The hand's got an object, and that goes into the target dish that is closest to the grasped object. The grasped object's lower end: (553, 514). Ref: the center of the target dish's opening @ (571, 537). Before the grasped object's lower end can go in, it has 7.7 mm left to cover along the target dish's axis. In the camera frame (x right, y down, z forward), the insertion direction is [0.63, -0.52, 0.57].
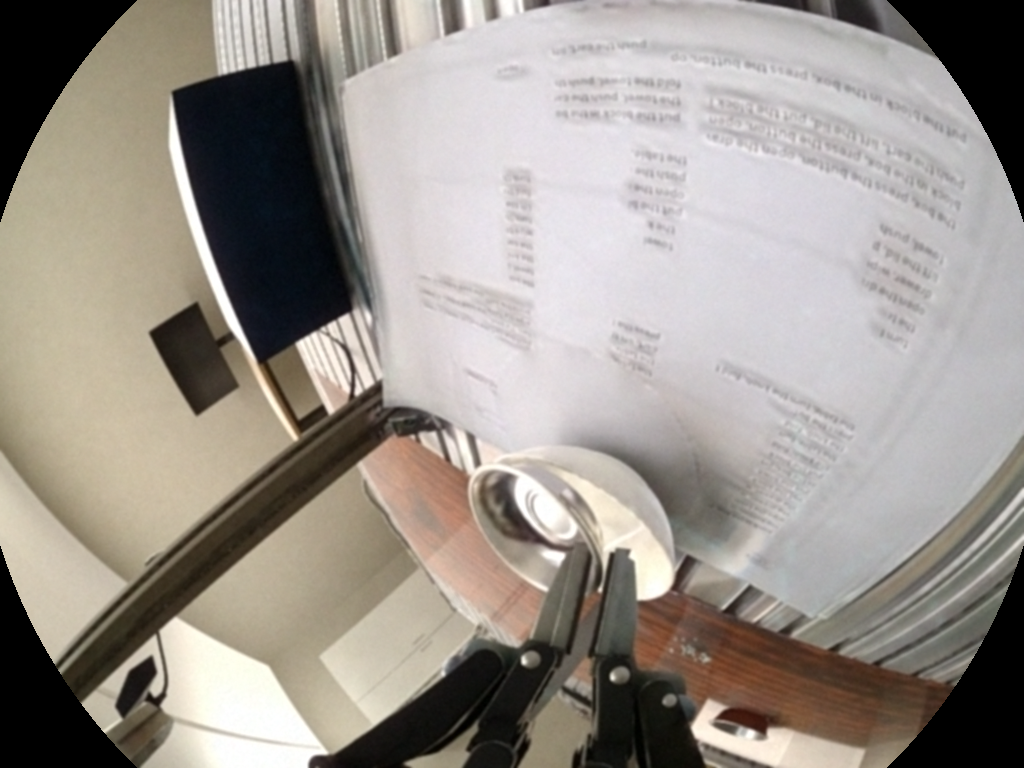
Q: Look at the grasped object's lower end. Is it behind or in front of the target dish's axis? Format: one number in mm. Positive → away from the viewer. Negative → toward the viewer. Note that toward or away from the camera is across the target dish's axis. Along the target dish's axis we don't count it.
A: -23.5
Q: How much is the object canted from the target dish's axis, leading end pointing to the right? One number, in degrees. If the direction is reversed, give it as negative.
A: 6
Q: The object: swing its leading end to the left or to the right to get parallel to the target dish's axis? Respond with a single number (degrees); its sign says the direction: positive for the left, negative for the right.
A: 6
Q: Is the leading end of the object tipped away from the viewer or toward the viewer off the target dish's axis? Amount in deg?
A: Away, 8°
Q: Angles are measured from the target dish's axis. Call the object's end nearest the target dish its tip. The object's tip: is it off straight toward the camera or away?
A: Away, by 8°.
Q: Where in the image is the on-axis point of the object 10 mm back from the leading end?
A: (536, 529)
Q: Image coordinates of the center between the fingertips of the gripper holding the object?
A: (600, 557)
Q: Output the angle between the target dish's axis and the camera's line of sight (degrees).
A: 66°
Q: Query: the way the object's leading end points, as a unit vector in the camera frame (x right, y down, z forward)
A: [0.68, -0.37, 0.64]
